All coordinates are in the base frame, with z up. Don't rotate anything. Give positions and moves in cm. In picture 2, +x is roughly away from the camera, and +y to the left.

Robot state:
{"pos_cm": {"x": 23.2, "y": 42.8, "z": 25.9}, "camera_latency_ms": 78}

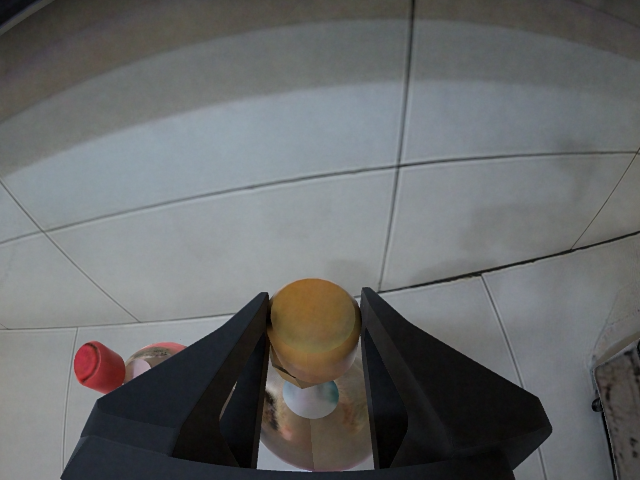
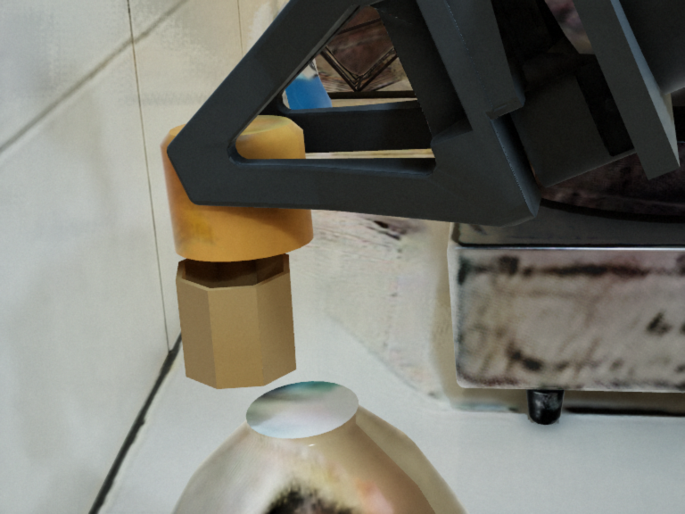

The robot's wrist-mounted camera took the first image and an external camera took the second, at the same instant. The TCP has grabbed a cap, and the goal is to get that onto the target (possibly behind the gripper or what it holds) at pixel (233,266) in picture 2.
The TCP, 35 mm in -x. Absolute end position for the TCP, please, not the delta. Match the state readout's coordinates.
{"x": 19.7, "y": 42.8, "z": 25.9}
